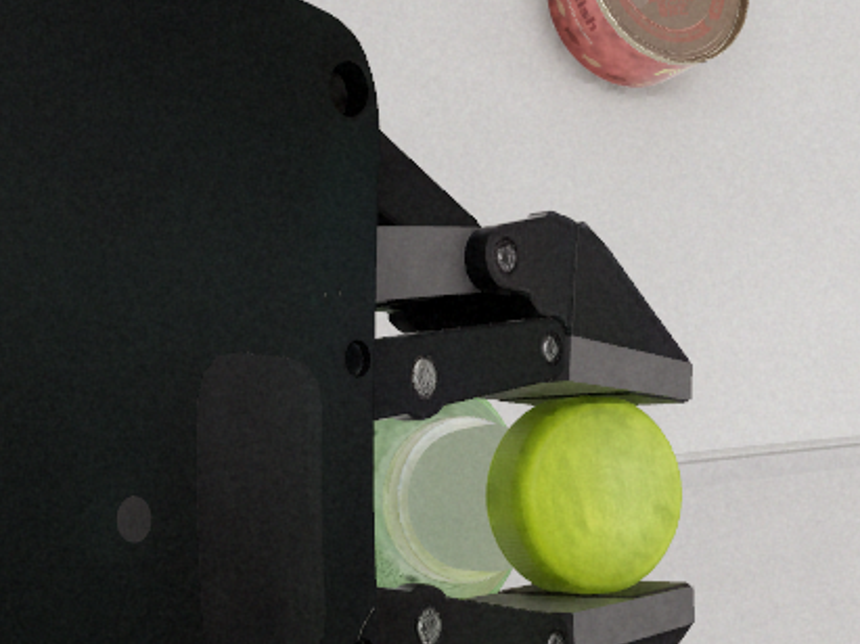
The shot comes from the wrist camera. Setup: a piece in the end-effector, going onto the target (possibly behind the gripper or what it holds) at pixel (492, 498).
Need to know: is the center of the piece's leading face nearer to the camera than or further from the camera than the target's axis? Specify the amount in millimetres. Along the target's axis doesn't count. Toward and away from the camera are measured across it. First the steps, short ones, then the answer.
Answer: Leading end at (571, 495), target at (492, 498)
Gap along the axis ≈ 25.3 mm
Pushed straight on, it lands at (502, 499)
Its miss has a component of 9.4 px further from the camera
Scale that way ≈ 4.87 px/mm
Offset = 9.4 / 4.87 = 1.9 mm
Final answer: 1.9 mm further

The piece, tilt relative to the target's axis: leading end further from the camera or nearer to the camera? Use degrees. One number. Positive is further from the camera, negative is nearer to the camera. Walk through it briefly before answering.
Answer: If it were straight, the piece would be seen about 30° from end-on
It's seen about 29° from end-on
Its rear end leans 30 - 29 = 1° nearer to the camera, so its leading end points further from the camera
Final answer: +1
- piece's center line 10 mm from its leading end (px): (602, 494)
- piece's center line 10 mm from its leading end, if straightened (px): (603, 493)
